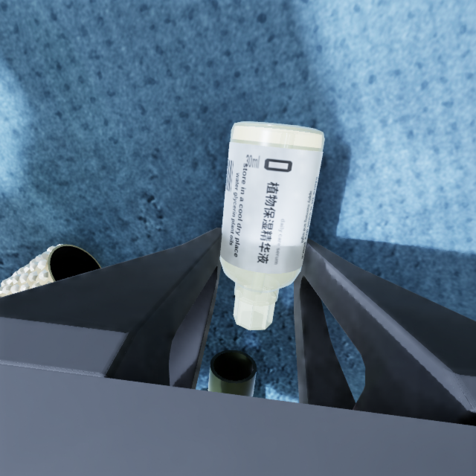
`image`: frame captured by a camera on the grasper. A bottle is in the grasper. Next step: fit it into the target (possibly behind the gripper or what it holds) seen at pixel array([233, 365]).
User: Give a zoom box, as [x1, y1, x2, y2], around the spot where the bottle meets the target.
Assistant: [110, 170, 400, 460]
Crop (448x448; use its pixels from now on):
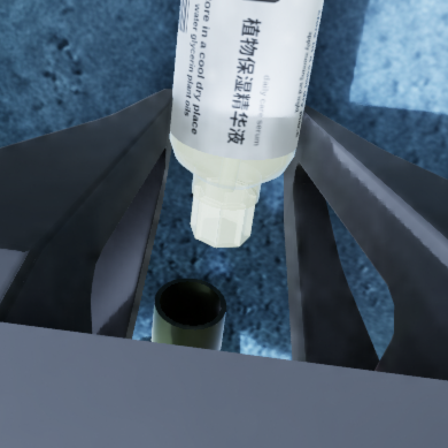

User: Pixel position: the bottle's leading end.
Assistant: [220, 230]

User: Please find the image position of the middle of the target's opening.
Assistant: [190, 302]

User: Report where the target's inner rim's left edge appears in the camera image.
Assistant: [159, 297]

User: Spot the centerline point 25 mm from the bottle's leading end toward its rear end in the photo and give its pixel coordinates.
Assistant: [233, 129]

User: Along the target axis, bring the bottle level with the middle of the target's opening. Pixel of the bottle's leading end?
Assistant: [209, 310]

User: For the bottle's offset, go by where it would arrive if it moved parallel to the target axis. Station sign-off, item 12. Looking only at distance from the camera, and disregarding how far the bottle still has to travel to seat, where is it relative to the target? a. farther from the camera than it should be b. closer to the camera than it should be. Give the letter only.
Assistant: b

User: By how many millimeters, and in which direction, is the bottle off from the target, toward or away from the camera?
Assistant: 2.0 mm toward the camera

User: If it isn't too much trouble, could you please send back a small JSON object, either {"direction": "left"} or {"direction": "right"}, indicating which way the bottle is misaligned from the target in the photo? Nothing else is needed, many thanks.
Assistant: {"direction": "right"}

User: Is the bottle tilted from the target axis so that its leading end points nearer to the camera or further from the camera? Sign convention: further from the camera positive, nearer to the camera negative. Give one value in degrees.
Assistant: 0

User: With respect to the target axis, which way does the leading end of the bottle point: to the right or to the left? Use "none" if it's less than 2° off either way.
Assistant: none
